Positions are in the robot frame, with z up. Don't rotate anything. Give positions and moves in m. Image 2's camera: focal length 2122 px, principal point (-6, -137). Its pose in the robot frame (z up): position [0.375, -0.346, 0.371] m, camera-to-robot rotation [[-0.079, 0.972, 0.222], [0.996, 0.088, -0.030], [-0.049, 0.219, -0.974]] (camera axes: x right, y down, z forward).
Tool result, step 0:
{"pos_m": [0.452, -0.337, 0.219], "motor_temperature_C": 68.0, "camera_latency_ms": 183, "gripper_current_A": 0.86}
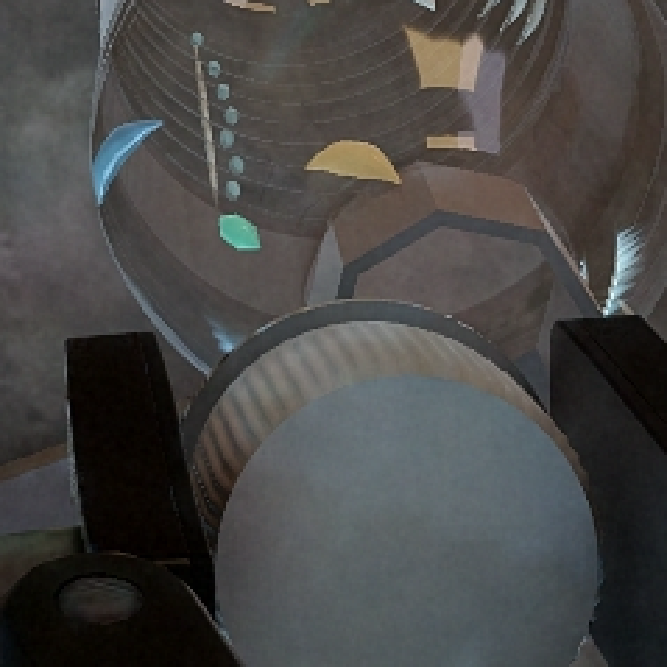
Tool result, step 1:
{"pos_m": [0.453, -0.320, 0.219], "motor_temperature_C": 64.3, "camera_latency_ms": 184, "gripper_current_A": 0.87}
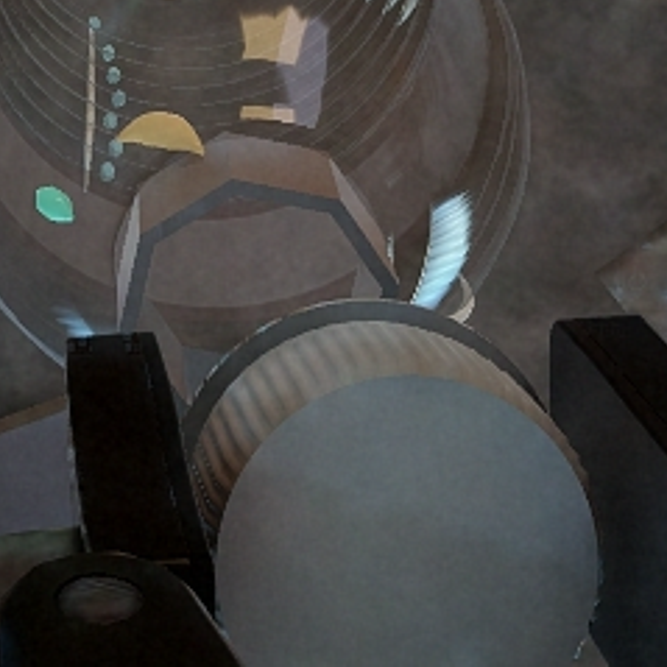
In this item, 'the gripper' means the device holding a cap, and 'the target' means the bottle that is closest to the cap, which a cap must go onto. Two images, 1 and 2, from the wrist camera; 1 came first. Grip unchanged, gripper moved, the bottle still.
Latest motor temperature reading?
64.3 C
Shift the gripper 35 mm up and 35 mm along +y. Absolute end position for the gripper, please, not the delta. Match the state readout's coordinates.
[0.453, -0.285, 0.254]
